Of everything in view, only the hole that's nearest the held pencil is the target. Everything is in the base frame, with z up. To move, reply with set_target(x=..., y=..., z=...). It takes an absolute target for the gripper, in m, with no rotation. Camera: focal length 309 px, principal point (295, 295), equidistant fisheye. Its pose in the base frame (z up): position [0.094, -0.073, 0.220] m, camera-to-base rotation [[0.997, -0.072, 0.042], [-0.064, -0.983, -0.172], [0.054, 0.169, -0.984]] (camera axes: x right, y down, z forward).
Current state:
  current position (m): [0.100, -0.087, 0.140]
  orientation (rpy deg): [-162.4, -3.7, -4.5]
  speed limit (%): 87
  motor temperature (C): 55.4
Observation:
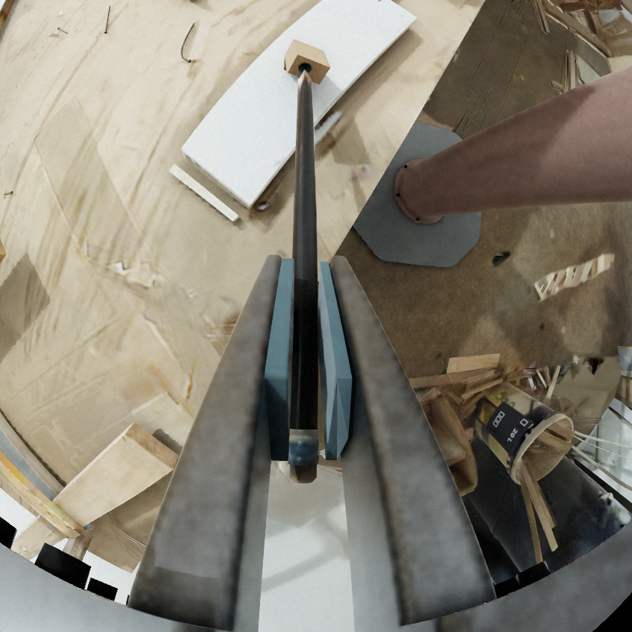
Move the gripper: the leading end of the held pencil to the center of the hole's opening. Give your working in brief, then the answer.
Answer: Now at [0.100, -0.087, 0.140]
Move by [0.000, 0.001, 0.000]
x: 0.100 + 0.000 = 0.100
y: -0.087 + 0.001 = -0.086
z: 0.140 + 0.000 = 0.140
Answer: set_target(x=0.100, y=-0.086, z=0.140)
